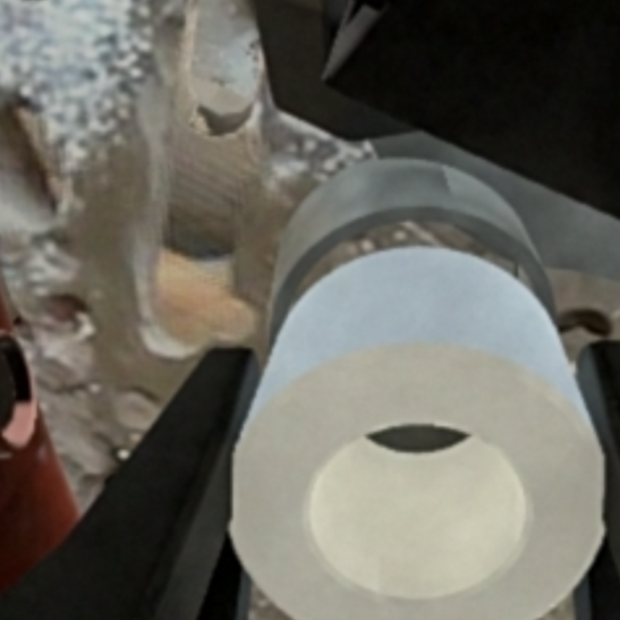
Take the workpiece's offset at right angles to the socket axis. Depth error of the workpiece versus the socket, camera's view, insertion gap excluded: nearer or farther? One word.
nearer

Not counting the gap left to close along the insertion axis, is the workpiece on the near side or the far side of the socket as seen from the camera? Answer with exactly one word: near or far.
near

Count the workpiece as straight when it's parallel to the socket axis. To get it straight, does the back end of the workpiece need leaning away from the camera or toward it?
Away from the camera

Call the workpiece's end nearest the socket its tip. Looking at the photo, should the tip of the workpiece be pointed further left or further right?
It should be pointed further left.

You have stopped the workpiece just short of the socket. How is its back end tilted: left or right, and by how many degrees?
Left, 3°

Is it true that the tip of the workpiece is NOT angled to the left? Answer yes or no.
yes
